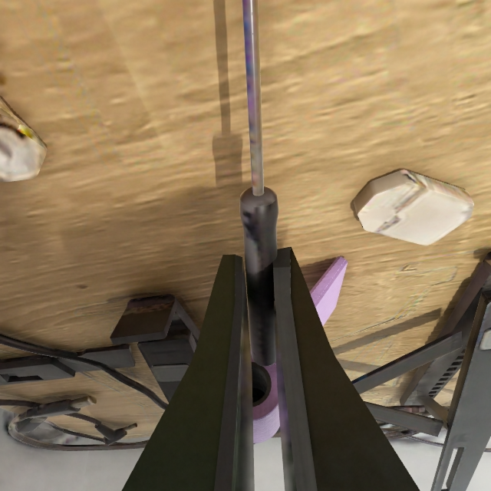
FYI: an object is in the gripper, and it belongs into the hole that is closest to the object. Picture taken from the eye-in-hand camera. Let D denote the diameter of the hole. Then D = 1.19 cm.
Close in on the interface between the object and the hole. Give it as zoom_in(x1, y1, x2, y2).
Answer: zoom_in(170, 290, 330, 450)
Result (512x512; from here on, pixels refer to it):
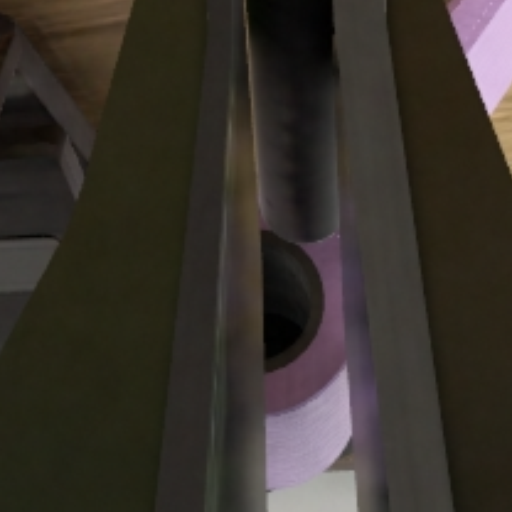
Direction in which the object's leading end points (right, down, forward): [0.06, 0.75, 0.66]
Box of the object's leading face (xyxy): [260, 172, 348, 249]
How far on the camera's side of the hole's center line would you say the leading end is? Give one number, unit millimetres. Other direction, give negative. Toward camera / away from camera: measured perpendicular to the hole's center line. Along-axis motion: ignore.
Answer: -3
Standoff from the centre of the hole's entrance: 15 mm
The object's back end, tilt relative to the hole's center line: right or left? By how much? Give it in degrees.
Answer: Right, 2 degrees
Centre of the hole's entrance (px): [252, 299]
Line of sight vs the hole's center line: 17 degrees
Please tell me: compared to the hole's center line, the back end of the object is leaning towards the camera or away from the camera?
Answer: Away
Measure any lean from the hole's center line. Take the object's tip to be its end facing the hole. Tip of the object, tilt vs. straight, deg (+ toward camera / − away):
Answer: 12°
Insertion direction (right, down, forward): [0.07, 0.59, 0.80]
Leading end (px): [304, 209]
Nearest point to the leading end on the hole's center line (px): [243, 251]
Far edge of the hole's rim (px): [245, 241]
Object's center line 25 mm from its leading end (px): [297, 34]
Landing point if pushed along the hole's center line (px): [307, 260]
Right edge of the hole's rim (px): [311, 291]
